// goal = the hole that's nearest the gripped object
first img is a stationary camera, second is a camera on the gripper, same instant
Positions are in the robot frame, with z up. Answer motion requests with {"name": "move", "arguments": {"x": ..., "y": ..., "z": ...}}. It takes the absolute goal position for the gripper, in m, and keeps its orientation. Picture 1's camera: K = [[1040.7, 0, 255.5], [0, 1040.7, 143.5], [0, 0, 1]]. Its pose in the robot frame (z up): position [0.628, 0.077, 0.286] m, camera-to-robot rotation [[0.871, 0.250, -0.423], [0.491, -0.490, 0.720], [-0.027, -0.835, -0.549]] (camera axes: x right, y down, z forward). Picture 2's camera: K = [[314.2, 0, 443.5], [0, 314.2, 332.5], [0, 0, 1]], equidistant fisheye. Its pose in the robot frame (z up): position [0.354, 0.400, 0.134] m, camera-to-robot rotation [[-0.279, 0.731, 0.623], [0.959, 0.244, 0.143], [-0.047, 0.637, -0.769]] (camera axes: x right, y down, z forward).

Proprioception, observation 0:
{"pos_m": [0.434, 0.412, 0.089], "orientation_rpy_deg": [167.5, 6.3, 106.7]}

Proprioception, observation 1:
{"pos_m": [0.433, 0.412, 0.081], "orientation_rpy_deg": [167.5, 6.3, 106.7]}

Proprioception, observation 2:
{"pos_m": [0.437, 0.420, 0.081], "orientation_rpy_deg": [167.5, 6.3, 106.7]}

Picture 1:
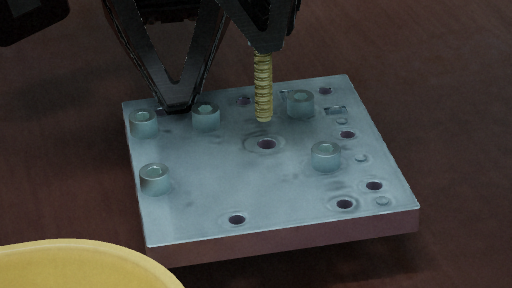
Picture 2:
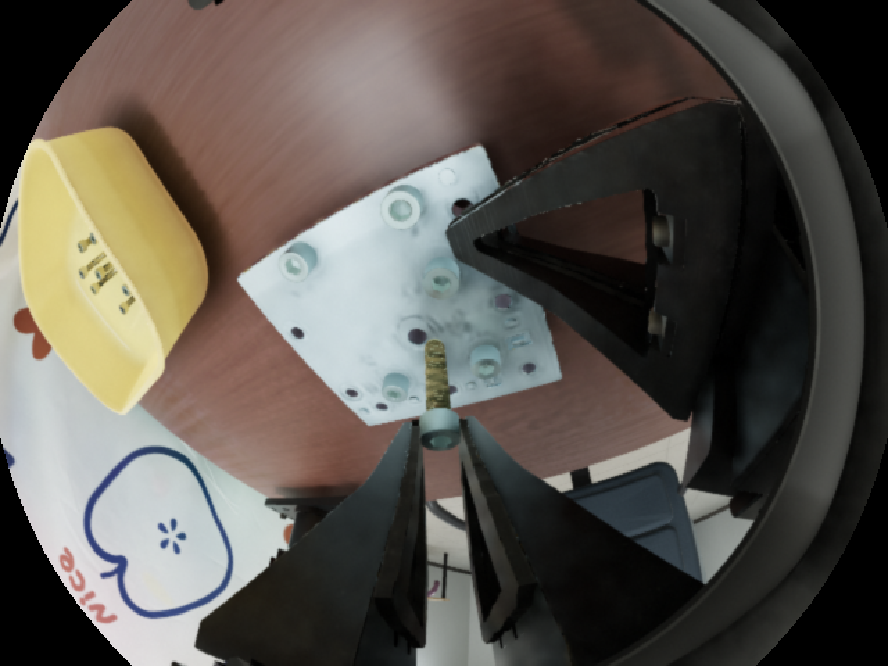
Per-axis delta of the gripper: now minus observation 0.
[0.003, 0.008, -0.008]

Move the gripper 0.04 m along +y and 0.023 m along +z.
{"name": "move", "arguments": {"x": 0.437, "y": 0.460, "z": 0.104}}
